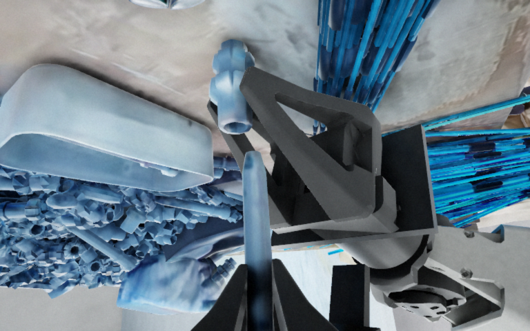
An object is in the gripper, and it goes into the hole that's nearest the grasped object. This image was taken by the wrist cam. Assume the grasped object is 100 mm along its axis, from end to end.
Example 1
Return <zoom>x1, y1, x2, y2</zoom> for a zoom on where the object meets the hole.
<zoom>170, 110, 340, 280</zoom>
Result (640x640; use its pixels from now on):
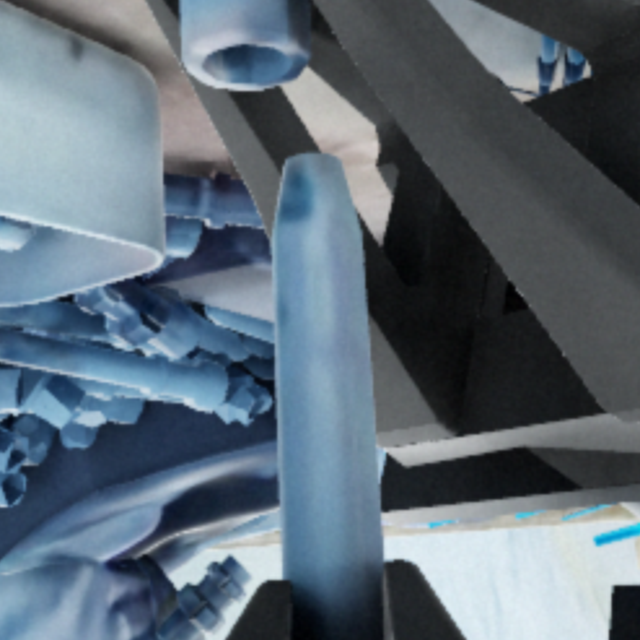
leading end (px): (312, 163)
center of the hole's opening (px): (247, 64)
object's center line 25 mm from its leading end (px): (323, 376)
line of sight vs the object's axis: 68.7°
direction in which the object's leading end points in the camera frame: [-0.06, -0.94, 0.32]
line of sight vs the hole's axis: 64.0°
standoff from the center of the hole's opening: 12 mm
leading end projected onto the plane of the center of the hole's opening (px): (307, 71)
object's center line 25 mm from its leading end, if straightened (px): (325, 377)
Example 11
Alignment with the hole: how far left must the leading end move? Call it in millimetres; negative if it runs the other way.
7
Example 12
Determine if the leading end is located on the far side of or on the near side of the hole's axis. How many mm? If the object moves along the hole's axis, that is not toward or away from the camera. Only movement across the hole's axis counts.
far side, 3 mm
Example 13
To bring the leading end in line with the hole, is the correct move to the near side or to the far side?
near side
